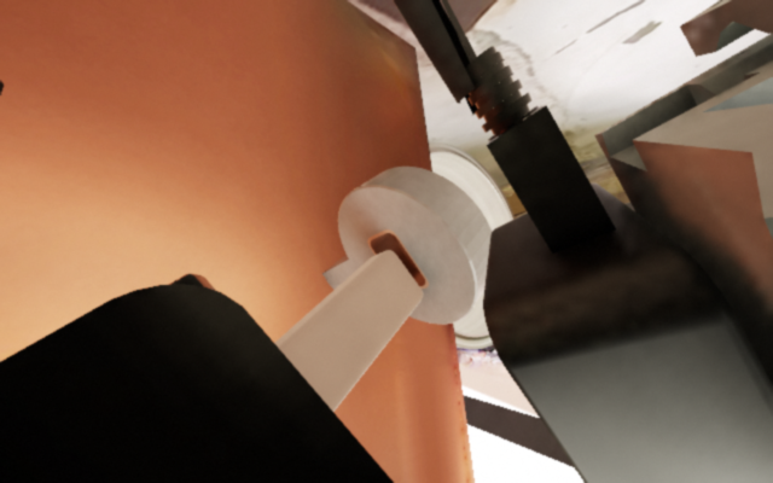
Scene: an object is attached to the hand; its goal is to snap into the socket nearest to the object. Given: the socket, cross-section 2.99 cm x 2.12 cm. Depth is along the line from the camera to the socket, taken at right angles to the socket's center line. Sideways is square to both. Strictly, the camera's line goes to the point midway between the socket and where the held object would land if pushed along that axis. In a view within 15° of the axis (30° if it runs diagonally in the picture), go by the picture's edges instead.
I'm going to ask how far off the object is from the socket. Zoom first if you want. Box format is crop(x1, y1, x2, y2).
crop(250, 160, 510, 420)
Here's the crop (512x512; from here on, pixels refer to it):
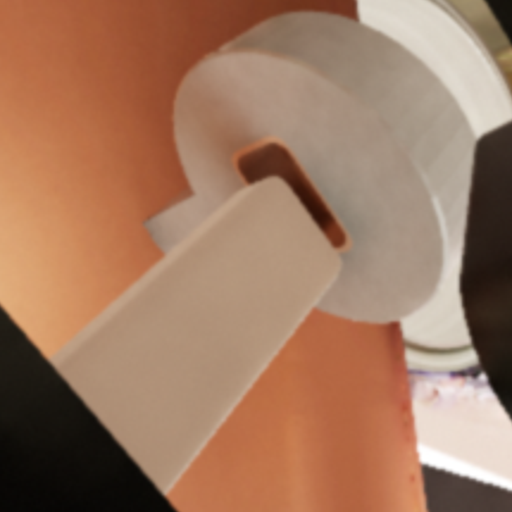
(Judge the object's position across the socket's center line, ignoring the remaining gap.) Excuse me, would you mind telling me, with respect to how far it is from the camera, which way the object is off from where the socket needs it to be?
Too far from the camera
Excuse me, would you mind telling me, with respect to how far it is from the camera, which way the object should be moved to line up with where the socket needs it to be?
Nearer the camera
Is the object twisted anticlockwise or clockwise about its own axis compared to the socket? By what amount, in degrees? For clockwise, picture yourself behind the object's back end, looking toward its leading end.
2° anticlockwise
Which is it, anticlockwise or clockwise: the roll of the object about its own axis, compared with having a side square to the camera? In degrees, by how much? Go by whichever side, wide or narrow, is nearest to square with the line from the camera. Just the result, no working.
18° clockwise
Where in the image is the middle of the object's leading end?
(294, 223)
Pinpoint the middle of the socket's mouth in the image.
(289, 200)
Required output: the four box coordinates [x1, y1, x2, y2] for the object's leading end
[244, 170, 349, 269]
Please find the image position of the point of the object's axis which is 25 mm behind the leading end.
(227, 294)
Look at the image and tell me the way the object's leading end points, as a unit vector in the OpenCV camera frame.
[0.60, -0.53, 0.60]
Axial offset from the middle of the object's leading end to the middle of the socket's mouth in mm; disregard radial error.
2 mm
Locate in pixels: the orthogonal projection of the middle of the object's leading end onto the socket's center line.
(283, 206)
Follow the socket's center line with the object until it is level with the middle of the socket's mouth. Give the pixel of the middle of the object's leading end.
(299, 217)
